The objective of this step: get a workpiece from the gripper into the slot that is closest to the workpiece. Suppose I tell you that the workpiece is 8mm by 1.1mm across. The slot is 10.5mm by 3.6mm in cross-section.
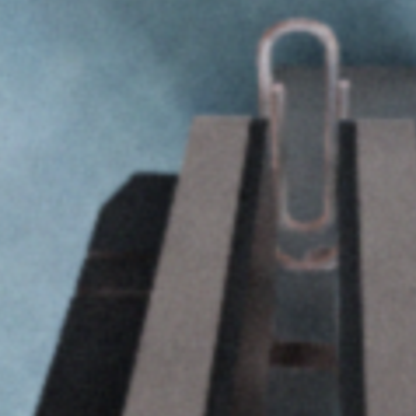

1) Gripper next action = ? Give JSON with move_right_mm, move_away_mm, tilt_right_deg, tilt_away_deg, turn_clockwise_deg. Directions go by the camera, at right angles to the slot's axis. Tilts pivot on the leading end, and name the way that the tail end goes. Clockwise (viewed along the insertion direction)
{"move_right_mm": -0.1, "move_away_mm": -0.7, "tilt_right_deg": -1, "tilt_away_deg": 2, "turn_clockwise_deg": 10}
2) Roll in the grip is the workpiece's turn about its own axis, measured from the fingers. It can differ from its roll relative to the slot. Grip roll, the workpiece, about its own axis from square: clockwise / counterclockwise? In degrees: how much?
counterclockwise, 7 degrees
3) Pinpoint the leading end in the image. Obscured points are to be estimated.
(307, 270)
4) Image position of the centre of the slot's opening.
(309, 355)
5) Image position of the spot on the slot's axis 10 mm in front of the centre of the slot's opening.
(306, 279)
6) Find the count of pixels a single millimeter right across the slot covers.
9.8
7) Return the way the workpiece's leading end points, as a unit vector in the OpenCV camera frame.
[0.05, 0.86, 0.51]
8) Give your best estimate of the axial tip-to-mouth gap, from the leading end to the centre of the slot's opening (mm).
10.5 mm
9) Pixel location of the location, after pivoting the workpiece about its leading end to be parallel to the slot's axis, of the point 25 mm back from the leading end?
(298, 47)
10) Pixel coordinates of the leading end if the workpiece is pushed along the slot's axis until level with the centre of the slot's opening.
(310, 350)
